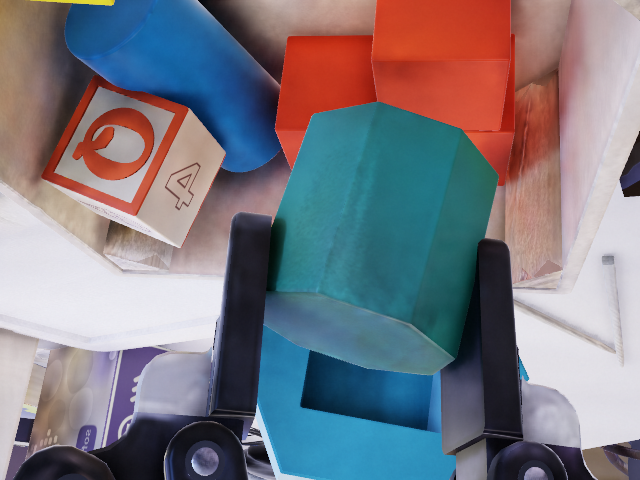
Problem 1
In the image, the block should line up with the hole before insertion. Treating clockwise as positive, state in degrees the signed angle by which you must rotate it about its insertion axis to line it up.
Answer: -7°
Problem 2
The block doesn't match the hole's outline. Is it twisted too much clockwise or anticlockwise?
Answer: clockwise
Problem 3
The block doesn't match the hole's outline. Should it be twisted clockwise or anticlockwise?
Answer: anticlockwise
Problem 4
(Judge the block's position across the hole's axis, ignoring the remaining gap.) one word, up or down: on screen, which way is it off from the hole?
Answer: up
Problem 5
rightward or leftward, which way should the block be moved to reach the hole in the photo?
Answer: rightward
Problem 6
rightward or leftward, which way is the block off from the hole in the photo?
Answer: leftward
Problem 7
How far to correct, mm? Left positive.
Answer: -16.6 mm
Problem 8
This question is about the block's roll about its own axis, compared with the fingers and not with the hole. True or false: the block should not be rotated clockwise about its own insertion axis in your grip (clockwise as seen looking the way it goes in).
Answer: True
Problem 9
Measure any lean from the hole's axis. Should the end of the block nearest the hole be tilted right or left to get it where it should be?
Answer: right
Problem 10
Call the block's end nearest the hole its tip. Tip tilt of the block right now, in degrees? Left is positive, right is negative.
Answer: +2°
